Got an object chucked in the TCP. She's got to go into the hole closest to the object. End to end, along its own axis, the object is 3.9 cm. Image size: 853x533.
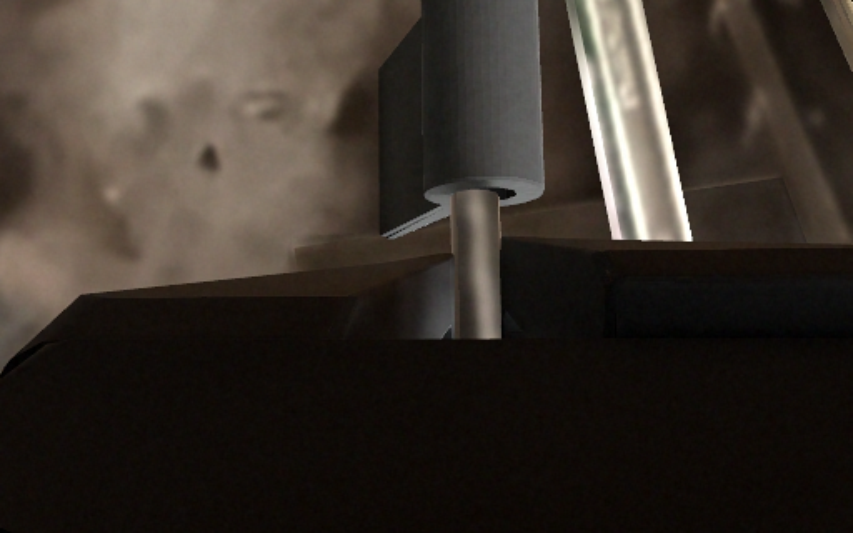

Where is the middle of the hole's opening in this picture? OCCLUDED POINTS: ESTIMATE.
x=483, y=194
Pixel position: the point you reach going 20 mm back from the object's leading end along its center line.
x=478, y=319
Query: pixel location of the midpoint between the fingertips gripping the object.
x=477, y=286
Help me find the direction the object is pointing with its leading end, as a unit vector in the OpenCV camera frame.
[-0.02, -0.98, 0.22]
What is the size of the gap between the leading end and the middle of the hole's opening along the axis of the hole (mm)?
2 mm
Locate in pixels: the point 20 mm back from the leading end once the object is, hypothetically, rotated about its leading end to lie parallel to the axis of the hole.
x=477, y=320
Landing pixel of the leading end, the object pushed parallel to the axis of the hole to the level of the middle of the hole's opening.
x=474, y=182
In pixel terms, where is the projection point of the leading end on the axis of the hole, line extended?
x=483, y=207
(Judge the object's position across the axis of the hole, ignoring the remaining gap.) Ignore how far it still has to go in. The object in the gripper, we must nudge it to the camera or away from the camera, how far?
Away from the camera, 9 mm.
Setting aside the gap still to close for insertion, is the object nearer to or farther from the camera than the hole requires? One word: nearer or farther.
nearer
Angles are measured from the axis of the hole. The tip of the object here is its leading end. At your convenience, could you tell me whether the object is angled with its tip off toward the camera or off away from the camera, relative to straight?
Away
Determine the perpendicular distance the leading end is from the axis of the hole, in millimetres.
9 mm
